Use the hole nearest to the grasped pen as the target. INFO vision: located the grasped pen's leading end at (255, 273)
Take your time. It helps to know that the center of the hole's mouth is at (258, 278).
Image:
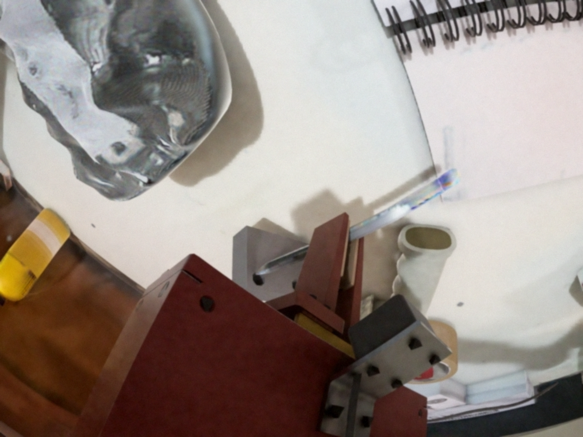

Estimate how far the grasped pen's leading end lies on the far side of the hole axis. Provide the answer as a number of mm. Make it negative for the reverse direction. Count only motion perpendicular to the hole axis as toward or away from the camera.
-2.8

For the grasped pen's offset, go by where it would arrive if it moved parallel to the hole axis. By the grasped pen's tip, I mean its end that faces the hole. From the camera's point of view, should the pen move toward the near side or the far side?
Toward the far side.

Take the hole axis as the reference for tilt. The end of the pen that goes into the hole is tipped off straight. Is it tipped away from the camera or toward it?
toward

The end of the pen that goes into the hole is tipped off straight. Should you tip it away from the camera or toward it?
away

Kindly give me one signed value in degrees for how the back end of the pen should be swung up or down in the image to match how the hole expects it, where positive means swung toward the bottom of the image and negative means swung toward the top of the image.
-4°

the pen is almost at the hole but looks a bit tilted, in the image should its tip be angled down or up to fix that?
its tip should be angled down.

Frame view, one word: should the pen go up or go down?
down

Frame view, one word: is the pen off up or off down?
up

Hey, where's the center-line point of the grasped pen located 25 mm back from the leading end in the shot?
(277, 263)

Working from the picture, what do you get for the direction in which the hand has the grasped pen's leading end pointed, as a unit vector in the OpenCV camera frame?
[-0.68, 0.40, 0.61]

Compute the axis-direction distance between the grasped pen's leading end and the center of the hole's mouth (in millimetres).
3.6

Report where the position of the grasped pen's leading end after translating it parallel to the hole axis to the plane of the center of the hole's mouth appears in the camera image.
(253, 275)
